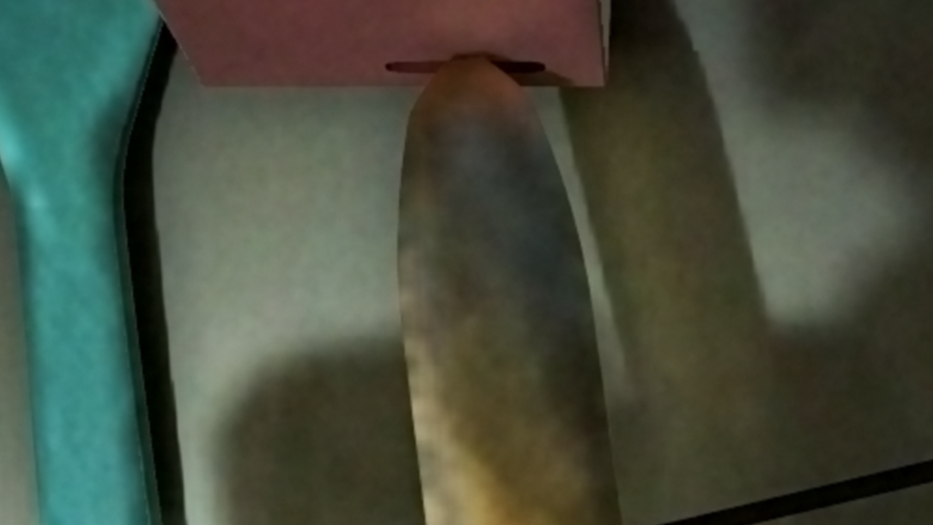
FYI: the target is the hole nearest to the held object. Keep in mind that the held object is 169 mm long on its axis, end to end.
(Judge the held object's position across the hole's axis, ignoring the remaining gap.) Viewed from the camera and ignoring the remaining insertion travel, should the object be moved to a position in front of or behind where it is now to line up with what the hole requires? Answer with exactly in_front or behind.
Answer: behind
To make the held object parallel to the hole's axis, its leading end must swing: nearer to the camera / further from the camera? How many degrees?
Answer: further, 11°
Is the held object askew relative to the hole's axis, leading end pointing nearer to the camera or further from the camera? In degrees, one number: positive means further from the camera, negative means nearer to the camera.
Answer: -11
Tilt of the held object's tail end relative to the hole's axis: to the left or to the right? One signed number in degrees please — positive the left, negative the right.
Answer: -11
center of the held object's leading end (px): x=464, y=60
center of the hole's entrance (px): x=465, y=67
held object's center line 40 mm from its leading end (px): x=513, y=477
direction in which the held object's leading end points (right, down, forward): [-0.12, -0.99, 0.12]
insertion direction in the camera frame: [0.05, -0.95, 0.32]
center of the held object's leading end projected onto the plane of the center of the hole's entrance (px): x=465, y=50
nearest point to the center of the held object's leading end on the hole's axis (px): x=464, y=77
